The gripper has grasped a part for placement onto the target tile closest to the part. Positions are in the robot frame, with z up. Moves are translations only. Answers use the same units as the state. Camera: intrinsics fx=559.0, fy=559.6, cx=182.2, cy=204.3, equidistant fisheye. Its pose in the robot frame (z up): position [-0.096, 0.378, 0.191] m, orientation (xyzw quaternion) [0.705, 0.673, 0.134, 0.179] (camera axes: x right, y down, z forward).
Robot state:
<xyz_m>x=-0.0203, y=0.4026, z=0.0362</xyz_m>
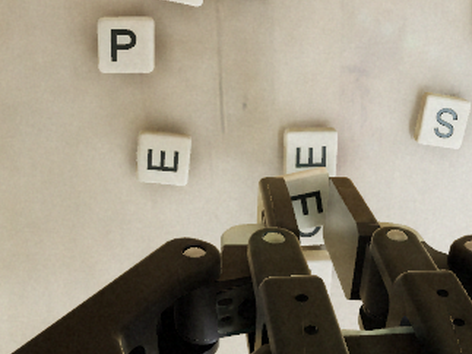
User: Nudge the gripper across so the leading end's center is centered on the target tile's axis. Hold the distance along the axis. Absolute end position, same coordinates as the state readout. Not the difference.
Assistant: x=-0.0228, y=0.4107, z=0.0362

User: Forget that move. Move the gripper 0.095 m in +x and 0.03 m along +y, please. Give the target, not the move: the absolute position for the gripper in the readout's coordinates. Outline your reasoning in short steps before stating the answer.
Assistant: Now at x=-0.0203, y=0.4026, z=0.0362
Move by x=0.0950, y=0.0300, z=0.0000
x: -0.0203 + 0.0950 = 0.0747
y: 0.4026 + 0.0300 = 0.4326
z: 0.0362 + 0.0000 = 0.0362
=> x=0.0747, y=0.4326, z=0.0362
